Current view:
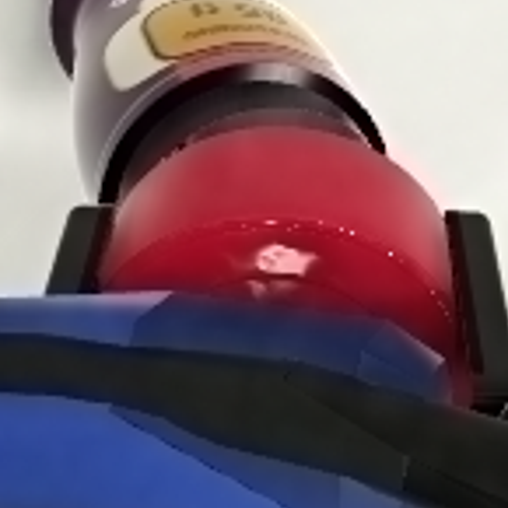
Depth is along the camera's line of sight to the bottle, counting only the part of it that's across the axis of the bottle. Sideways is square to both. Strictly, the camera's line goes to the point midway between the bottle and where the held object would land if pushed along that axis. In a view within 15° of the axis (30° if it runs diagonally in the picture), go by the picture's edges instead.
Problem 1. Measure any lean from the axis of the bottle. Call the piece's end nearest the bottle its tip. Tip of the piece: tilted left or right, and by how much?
Right by 19°
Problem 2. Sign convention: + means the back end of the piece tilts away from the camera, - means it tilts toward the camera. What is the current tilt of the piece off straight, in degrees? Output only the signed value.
+2
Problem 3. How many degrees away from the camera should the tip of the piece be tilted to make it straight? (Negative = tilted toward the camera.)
2°
